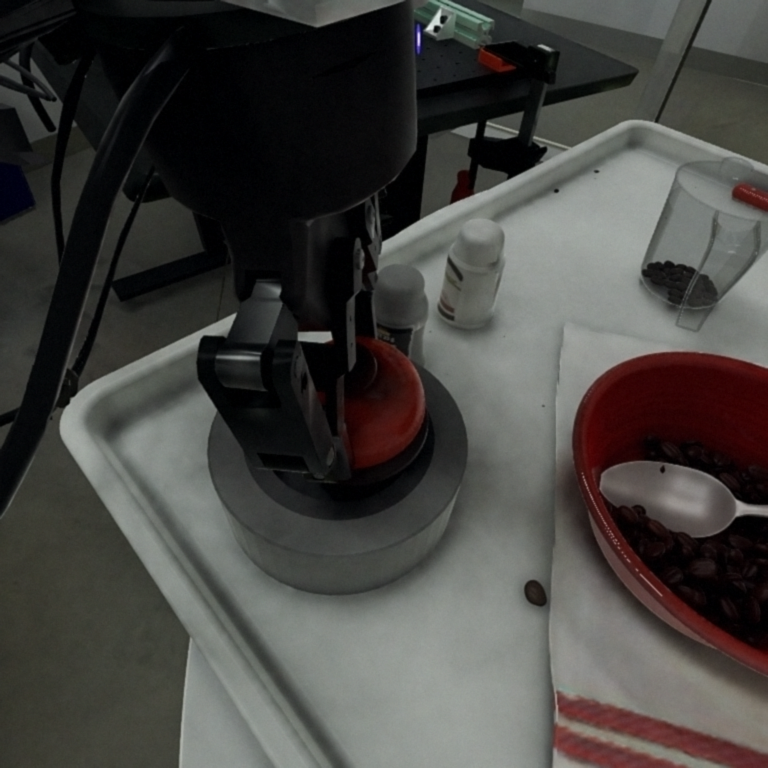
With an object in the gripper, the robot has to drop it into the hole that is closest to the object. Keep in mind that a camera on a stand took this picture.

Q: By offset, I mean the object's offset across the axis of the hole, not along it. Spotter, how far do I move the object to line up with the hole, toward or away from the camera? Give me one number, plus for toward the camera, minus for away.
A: +4 mm
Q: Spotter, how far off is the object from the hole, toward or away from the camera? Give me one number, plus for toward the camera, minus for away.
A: -4 mm
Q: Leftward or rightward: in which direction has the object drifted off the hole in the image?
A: Rightward
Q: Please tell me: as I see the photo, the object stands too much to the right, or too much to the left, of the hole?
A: Too much to the right
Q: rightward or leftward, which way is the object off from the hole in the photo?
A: rightward
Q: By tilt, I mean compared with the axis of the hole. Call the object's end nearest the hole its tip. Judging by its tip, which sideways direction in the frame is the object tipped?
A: Right
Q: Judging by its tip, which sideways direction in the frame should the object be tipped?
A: Left
